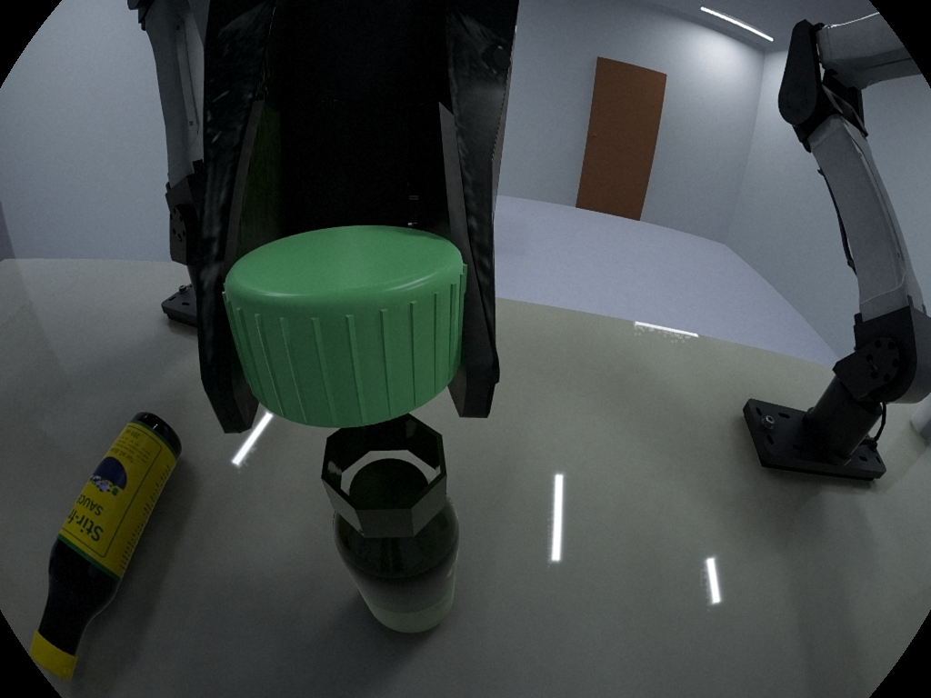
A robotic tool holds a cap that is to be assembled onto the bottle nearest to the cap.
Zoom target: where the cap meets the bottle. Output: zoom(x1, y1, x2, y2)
zoom(70, 110, 590, 630)
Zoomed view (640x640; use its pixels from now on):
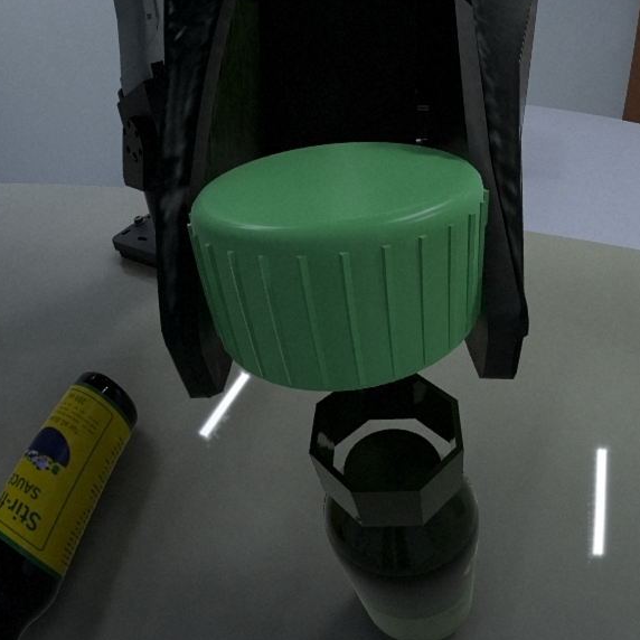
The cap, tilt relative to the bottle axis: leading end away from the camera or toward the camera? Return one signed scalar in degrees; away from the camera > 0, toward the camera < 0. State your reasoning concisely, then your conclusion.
Leading end at (347, 300)
10 mm back along its center line: (339, 233)
If it were straight, that would be at (339, 235)
The difference has a component of 2.8 px away from the camera
At about 3.74 px/mm, that's 2.8 / 3.74 = 0.7 mm
Its back end leans asin(0.7 / 10) = 4° that way, so its leading end points toward the camera
Final answer: -4
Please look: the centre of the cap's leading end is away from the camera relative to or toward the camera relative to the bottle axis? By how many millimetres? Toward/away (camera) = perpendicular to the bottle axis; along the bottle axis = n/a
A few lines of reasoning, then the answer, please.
Leading end at (347, 300), bottle at (385, 426)
Gap along the axis ≈ 33.3 mm
Pushed straight on, it lands at (372, 442)
Its miss has a component of 13.8 px toward the camera
Scale that way ≈ 4.2 px/mm
Offset = 13.8 / 4.2 = 3.3 mm
Final answer: toward, 3.3 mm
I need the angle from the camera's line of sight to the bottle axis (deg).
37°
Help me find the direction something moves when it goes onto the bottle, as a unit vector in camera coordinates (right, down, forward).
[-0.07, 0.81, 0.59]
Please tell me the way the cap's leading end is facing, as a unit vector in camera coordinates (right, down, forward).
[-0.05, 0.85, 0.53]
